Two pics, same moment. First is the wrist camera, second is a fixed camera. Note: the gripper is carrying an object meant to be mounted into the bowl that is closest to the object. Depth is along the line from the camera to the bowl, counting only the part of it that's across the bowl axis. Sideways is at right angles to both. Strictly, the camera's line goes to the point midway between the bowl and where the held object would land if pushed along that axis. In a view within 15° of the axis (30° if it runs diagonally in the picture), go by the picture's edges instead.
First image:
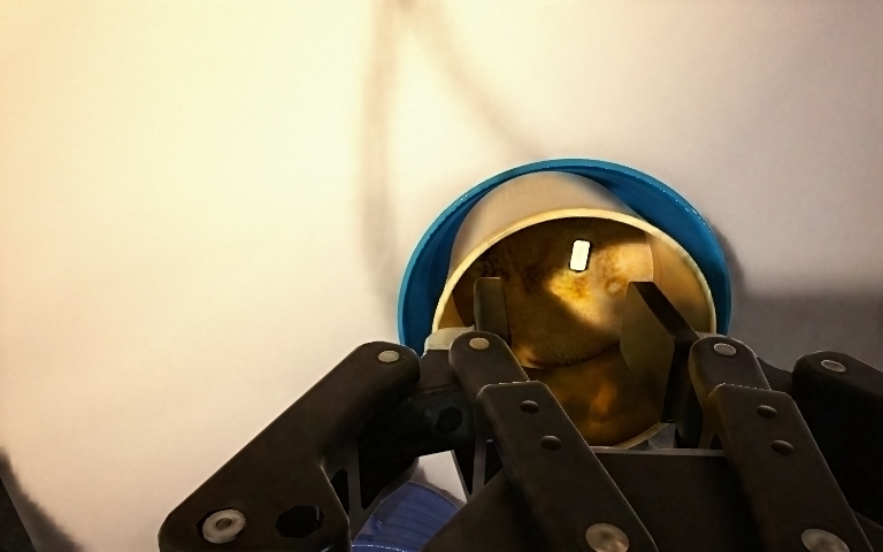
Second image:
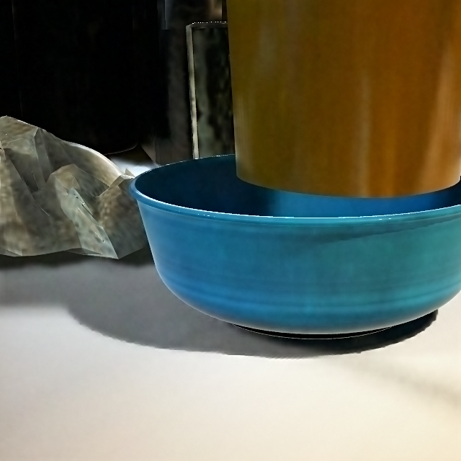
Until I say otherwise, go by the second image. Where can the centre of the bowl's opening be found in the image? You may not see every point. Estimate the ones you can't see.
[311, 177]
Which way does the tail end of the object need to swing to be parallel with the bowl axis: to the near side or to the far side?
Near side
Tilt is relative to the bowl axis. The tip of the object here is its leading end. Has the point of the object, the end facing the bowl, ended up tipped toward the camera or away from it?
Toward the camera
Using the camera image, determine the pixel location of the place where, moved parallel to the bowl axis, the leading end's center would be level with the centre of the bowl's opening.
[345, 191]
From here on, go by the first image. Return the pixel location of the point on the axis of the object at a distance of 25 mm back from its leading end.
[555, 298]
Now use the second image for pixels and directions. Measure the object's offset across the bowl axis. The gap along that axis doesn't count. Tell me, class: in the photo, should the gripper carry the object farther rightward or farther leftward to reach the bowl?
It should carry it farther leftward.
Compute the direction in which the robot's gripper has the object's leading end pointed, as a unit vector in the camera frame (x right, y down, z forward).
[0.01, 0.98, 0.22]
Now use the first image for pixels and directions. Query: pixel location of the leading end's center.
[545, 266]
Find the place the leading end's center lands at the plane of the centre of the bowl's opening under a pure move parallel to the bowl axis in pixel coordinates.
[544, 263]
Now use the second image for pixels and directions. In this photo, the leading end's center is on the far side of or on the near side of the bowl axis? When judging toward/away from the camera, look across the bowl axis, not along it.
Near side
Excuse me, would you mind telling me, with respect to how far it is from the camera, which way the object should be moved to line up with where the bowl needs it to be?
Farther from the camera
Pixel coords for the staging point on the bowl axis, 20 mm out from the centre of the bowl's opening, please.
[311, 115]
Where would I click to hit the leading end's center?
[346, 178]
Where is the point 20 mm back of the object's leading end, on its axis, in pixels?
[347, 109]
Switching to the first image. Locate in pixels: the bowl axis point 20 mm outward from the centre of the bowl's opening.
[571, 351]
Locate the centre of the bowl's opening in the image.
[561, 324]
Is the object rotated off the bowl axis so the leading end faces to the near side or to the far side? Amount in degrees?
1° to the near side
